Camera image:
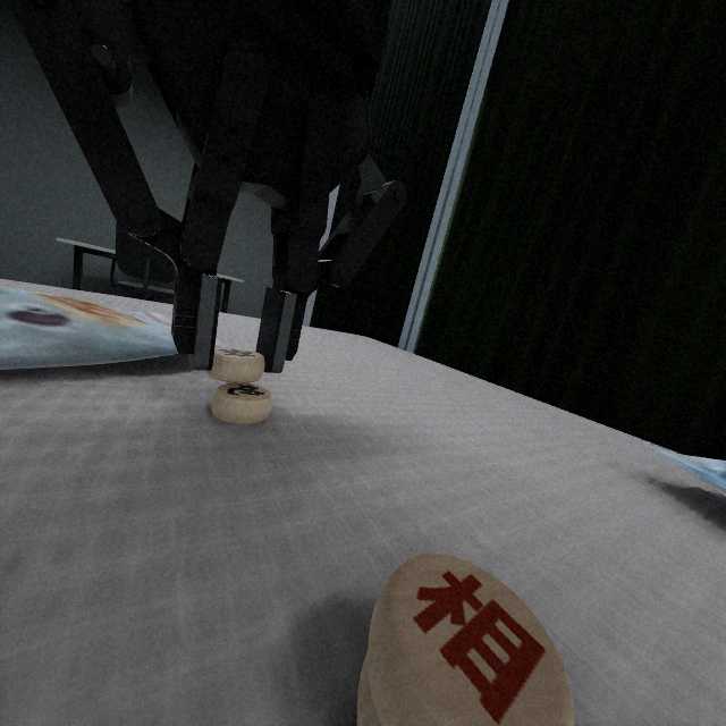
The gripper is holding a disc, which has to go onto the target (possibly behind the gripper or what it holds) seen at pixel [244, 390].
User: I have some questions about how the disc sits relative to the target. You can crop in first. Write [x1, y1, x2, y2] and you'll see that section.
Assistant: [130, 280, 280, 430]
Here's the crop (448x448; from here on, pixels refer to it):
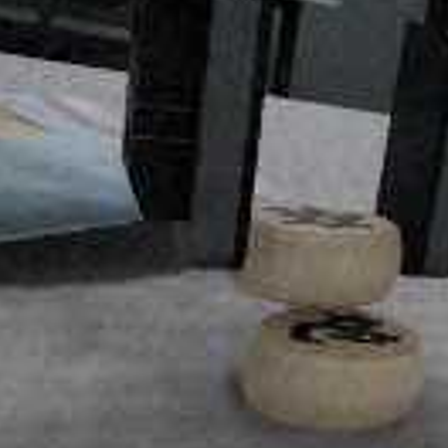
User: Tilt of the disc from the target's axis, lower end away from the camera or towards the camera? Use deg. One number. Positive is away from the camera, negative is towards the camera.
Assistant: -1
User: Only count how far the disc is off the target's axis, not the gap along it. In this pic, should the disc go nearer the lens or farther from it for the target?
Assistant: Nearer
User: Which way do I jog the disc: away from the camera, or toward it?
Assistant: toward
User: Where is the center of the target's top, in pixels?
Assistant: (341, 330)
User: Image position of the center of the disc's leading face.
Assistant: (310, 286)
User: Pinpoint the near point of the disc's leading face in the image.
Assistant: (305, 310)
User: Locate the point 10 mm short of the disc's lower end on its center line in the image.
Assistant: (319, 222)
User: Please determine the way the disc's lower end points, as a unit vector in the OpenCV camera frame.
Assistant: [-0.21, 0.96, 0.18]
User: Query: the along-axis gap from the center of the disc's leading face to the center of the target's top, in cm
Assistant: 0.39 cm
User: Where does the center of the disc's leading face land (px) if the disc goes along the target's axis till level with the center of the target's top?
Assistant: (307, 310)
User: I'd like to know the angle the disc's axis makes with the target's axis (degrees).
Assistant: 1 degree
